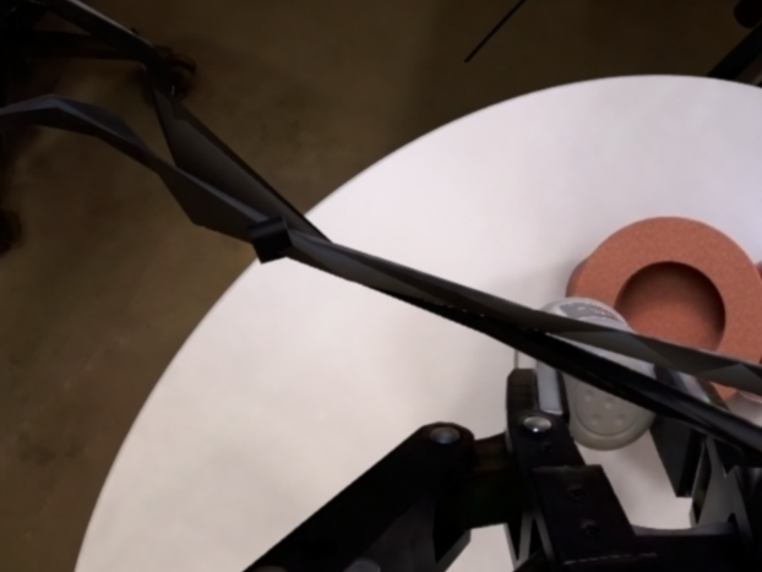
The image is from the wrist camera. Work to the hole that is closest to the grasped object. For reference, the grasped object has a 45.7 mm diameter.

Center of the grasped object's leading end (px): (575, 358)
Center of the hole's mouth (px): (669, 318)
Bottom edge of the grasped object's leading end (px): (573, 418)
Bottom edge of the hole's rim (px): (665, 374)
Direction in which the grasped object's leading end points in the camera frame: [0.03, -0.17, 0.99]
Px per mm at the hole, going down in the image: 2.3

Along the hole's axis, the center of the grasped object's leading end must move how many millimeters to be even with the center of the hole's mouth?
Hard to tell when looking along the axis: probably 23 to 51 mm. A side view would settle it.
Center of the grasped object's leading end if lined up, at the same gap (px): (659, 337)
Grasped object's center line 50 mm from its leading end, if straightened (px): (537, 393)
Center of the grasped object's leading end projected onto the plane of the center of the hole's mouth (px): (598, 336)

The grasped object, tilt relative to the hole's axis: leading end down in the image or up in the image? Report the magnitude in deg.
Down, 4°

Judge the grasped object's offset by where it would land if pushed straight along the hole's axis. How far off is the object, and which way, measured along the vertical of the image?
10.4 mm toward the bottom

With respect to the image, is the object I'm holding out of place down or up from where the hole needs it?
down

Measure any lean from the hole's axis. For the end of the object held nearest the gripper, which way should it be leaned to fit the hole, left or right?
left

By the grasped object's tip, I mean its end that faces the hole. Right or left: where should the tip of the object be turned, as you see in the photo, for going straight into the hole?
right
